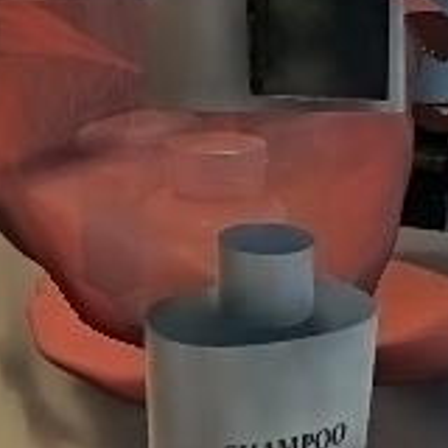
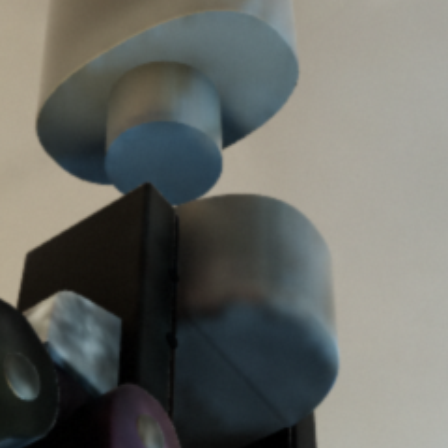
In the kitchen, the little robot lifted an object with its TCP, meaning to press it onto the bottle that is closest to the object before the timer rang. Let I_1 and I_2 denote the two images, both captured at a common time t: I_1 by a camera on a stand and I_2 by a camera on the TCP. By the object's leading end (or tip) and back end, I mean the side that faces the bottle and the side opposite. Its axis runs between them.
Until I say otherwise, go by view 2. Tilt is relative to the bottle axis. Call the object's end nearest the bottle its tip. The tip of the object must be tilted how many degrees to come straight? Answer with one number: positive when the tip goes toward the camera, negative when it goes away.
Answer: +8°
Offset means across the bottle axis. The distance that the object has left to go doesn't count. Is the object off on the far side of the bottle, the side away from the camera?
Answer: Yes
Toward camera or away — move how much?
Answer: 2.1 mm toward the camera.
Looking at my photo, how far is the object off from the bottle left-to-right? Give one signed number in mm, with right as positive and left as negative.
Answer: +1.9 mm
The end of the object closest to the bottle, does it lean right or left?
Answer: It leans right.
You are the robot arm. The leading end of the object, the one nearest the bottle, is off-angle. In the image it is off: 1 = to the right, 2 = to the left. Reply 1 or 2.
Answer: 1
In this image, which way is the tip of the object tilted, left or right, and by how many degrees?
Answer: Right, 3 degrees
